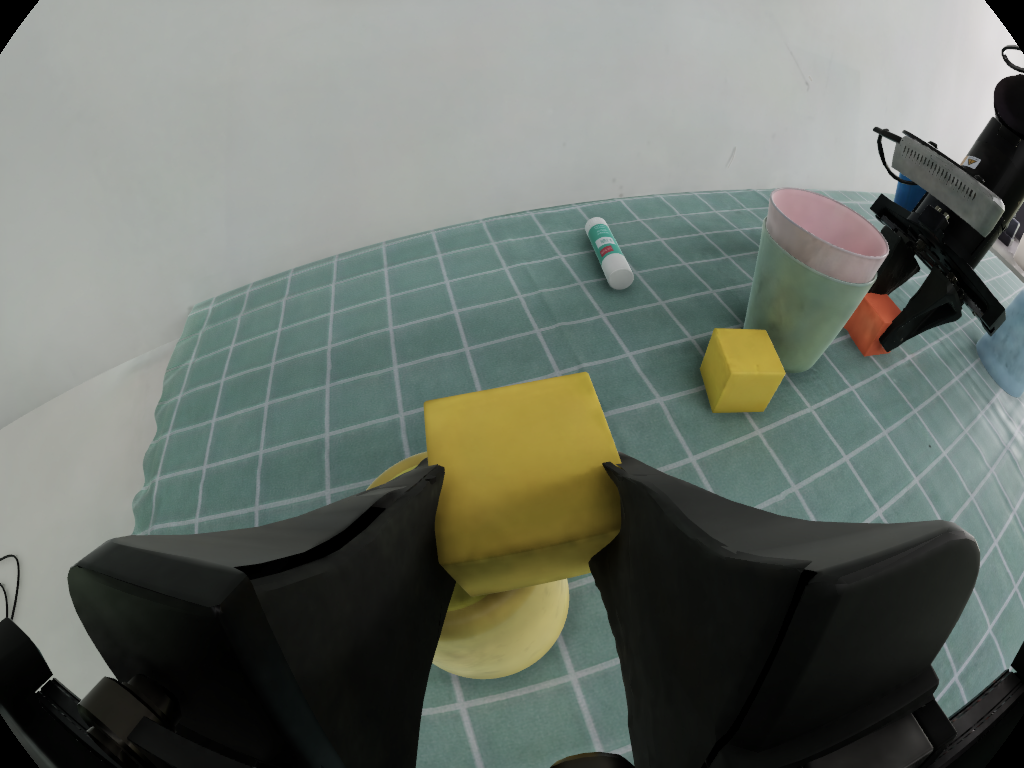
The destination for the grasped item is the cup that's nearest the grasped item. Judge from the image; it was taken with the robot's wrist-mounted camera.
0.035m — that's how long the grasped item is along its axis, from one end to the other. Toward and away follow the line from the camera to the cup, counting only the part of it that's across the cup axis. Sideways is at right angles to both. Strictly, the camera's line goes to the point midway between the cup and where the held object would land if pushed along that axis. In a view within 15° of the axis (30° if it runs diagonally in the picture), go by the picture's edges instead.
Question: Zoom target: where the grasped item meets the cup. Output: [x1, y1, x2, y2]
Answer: [250, 198, 820, 768]
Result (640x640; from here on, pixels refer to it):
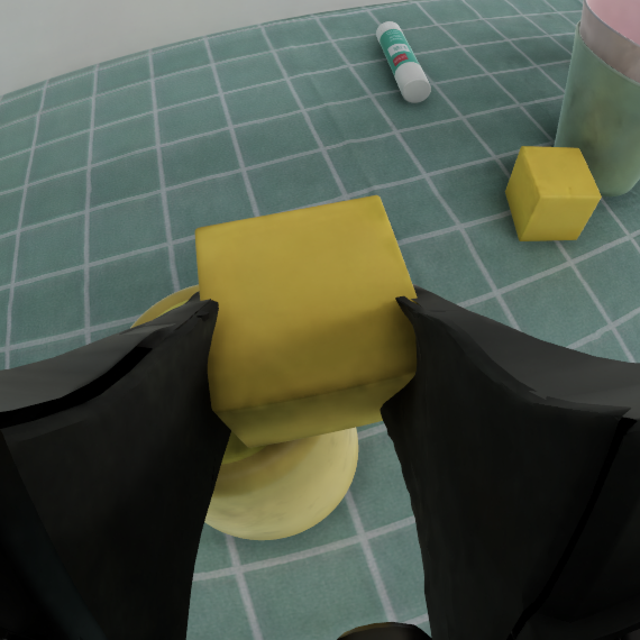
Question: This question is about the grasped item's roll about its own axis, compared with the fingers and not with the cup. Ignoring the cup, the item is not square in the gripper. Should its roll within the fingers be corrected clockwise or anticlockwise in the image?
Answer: Clockwise
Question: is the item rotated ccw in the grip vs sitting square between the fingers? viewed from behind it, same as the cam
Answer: yes
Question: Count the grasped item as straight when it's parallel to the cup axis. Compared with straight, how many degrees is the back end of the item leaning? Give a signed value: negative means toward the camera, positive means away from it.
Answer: -3°
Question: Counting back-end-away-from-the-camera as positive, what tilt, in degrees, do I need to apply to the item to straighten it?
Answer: 3 degrees
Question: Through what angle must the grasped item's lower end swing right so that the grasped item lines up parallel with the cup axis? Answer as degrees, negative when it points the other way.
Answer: 0
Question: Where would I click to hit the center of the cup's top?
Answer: (211, 375)
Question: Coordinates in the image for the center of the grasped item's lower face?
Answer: (311, 362)
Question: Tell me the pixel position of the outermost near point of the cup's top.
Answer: (249, 481)
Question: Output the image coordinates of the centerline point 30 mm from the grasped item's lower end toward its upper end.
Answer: (307, 304)
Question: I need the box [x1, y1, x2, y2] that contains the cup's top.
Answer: [108, 281, 324, 487]
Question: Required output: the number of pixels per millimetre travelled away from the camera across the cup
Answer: 3.8
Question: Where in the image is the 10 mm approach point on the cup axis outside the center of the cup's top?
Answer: (201, 360)
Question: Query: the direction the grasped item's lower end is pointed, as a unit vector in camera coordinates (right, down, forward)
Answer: [0.06, 0.61, 0.79]
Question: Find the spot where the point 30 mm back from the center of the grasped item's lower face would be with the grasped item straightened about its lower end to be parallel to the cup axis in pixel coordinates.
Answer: (304, 297)
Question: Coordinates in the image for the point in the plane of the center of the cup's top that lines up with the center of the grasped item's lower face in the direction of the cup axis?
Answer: (312, 368)
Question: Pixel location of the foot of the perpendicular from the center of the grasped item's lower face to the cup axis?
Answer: (208, 370)
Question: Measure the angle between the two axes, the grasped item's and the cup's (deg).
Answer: 3°
